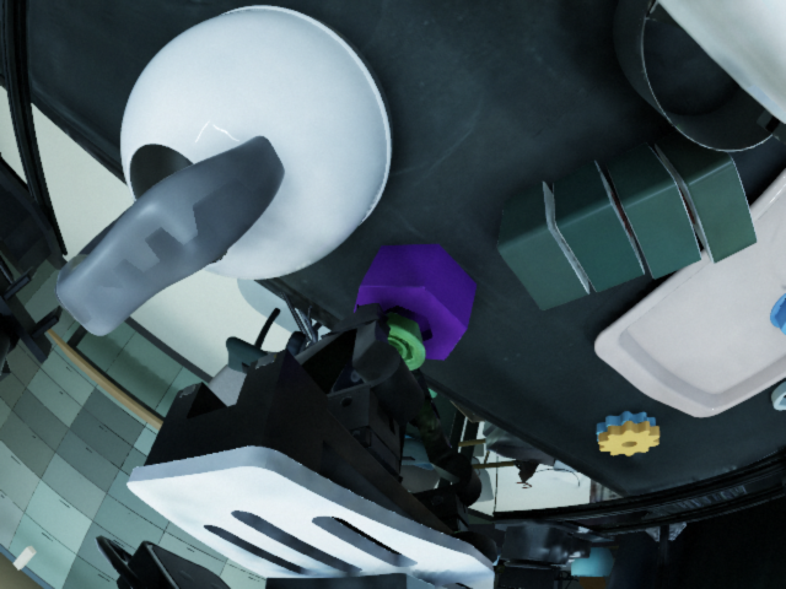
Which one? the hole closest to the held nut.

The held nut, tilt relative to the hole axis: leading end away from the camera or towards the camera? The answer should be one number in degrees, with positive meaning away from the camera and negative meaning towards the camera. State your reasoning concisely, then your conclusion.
If it were straight, the held nut would be seen about 55° from end-on
It's seen about 49° from end-on
Its back end leans 55 - 49 = 6° towards the camera, so its leading end points away from the camera
Answer: 6
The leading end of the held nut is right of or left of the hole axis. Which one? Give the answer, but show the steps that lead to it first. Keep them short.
Leading end at [398, 331], hole at [405, 326]
Gap along the axis ≈ 2.5 mm
Pushed straight in, it lands at [399, 327]
Its miss has a component of 4.8 px left
Scale that way ≈ 1.96 px/mm
Offset = 4.8 / 1.96 = 2.4 mm
Answer: Left
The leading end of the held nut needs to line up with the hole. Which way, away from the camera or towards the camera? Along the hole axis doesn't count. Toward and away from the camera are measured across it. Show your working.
Leading end at [398, 331], hole at [405, 326]
Gap along the axis ≈ 2.5 mm
Pushed straight in, it lands at [399, 327]
Its miss has a component of 3.0 px away from the camera
Scale that way ≈ 1.16 px/mm
Offset = 3.0 / 1.16 = 2.6 mm
Answer: Towards
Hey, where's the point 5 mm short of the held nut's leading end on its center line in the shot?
[395, 338]
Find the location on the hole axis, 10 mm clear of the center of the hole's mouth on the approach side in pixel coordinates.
[399, 341]
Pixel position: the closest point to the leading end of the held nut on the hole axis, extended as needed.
[403, 330]
